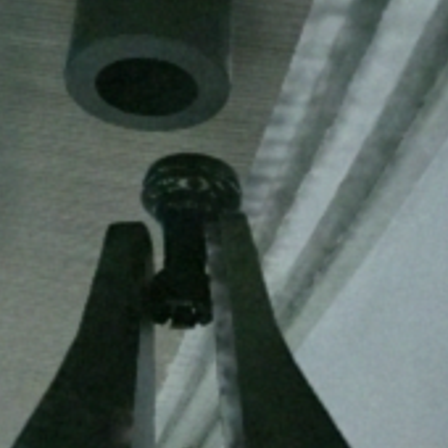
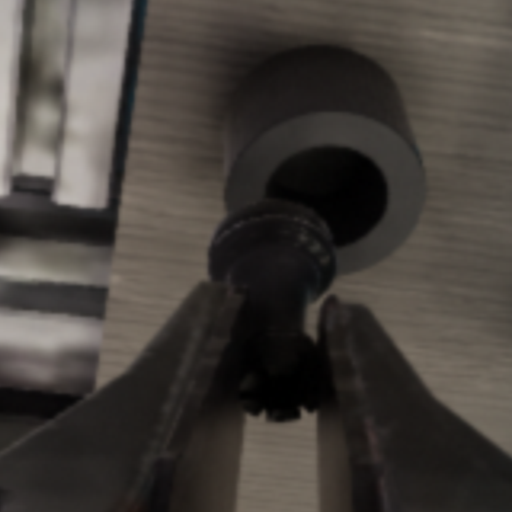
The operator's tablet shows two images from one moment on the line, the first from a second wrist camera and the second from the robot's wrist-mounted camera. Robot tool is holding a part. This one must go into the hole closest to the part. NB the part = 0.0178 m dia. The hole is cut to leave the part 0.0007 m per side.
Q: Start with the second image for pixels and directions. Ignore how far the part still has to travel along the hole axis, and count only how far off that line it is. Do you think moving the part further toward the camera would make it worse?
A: Yes

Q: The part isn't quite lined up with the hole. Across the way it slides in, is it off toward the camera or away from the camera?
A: toward

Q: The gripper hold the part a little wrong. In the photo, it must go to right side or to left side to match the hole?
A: Right side

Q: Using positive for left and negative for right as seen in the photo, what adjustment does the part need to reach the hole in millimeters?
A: -8.9 mm

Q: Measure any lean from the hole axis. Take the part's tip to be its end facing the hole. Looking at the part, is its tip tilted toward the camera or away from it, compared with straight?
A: toward
